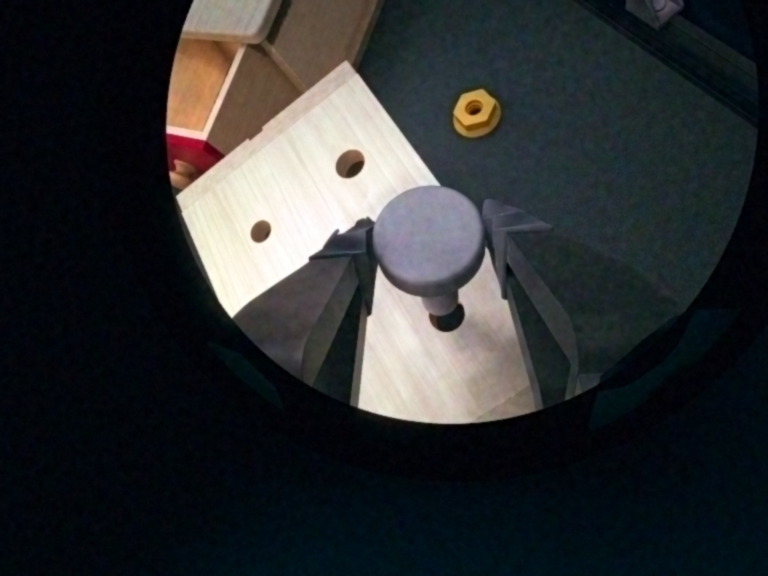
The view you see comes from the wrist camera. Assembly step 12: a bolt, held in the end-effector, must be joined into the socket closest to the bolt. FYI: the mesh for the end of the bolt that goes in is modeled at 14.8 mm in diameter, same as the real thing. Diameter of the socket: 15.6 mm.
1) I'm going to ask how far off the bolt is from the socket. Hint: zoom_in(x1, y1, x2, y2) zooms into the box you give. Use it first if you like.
zoom_in(350, 250, 490, 390)
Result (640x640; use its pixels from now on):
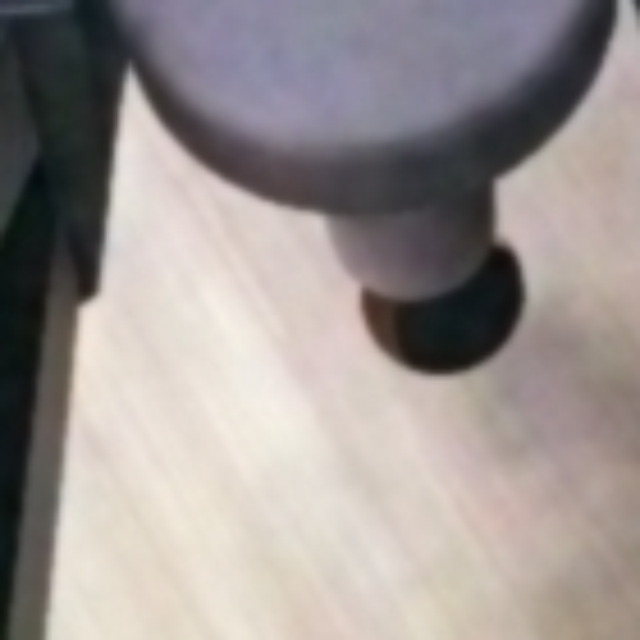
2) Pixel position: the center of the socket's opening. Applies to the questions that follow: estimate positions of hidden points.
(441, 293)
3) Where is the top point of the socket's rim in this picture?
(439, 212)
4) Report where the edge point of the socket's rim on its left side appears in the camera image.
(361, 299)
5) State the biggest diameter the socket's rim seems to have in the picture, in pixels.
167
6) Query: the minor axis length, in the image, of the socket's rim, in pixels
158
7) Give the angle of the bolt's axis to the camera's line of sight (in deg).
21
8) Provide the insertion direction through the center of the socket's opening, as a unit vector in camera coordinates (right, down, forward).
[0.35, 0.25, 0.90]
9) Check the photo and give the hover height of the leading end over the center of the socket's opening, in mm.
19.1
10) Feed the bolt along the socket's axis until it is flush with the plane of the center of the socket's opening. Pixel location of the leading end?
(463, 270)
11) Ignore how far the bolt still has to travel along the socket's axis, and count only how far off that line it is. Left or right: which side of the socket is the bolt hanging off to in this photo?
right
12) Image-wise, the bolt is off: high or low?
High
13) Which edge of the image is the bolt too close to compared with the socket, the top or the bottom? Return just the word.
top
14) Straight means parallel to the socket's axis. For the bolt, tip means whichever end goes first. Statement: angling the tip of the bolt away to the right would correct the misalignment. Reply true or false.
true
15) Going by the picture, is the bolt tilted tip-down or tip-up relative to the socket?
tip-down
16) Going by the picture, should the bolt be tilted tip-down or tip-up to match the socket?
tip-up
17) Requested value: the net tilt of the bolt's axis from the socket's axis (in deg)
13
